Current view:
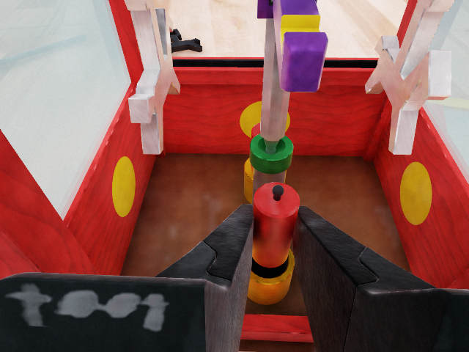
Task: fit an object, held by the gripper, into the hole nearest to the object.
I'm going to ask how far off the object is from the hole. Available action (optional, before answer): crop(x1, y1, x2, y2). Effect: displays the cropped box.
crop(210, 150, 360, 300)
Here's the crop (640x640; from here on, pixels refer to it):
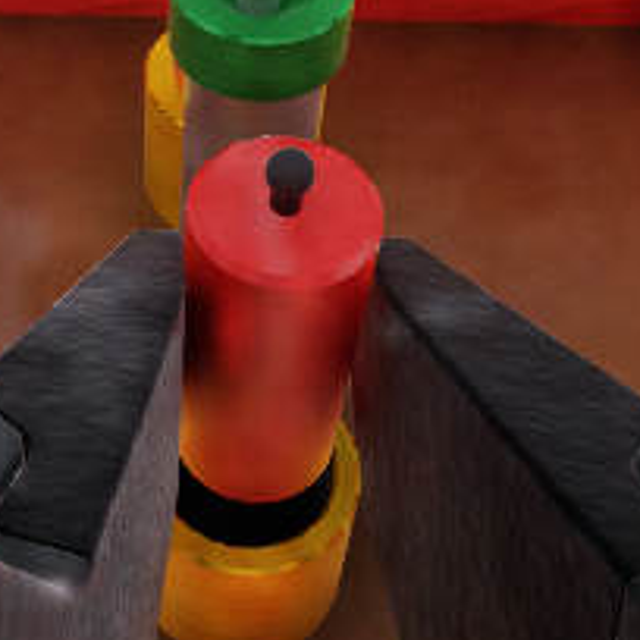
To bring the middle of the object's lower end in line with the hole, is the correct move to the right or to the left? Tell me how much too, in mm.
left, 0.3 mm
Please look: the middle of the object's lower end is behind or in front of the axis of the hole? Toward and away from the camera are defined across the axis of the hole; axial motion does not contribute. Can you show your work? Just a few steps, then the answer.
Bottom at (252, 432), hole at (245, 463)
Gap along the axis ≈ 0.9 mm
Pushed straight in, it lands at (252, 438)
Its miss has a component of 26.5 px away from the viewer
Scale that way ≈ 10.17 px/mm
Offset = 26.5 / 10.17 = 2.6 mm
Final answer: behind
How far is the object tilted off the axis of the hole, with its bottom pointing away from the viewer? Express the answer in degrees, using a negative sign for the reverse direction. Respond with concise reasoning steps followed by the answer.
If it were straight, the object would be seen about 31° from end-on
It's seen about 30° from end-on
Its top leans 31 - 30 = 1° toward the viewer, so its bottom points away from the viewer
Final answer: 1
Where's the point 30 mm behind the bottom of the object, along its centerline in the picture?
(283, 221)
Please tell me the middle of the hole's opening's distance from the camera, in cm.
12.6 cm
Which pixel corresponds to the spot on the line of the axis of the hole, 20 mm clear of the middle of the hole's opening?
(259, 333)
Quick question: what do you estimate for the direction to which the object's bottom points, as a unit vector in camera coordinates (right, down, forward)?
[0.01, 0.68, 0.74]
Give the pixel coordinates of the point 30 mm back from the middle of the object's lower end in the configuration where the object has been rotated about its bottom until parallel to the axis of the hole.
(277, 217)
